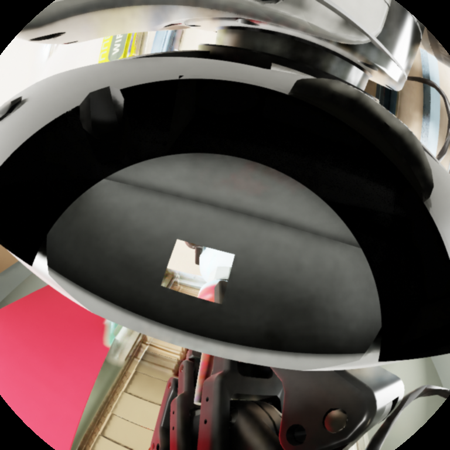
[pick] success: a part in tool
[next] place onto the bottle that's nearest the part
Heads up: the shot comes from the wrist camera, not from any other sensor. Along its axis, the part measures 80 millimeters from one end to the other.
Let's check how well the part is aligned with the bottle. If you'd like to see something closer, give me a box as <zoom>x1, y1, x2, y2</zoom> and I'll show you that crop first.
<zoom>100, 280, 260, 440</zoom>
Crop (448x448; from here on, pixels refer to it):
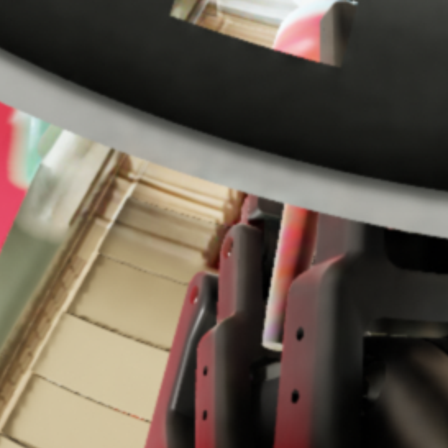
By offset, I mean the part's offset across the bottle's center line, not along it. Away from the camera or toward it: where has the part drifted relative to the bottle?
Toward it
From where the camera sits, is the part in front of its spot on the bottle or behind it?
in front
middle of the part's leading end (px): (334, 47)
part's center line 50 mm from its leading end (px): (305, 205)
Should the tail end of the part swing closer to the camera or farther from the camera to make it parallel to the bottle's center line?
farther
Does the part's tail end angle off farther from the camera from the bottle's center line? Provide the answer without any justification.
no
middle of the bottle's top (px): (341, 30)
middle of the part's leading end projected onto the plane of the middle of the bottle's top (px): (340, 24)
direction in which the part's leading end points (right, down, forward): [0.09, -0.30, 0.95]
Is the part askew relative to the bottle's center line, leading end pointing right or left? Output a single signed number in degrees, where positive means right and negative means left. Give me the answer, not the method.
-1.7
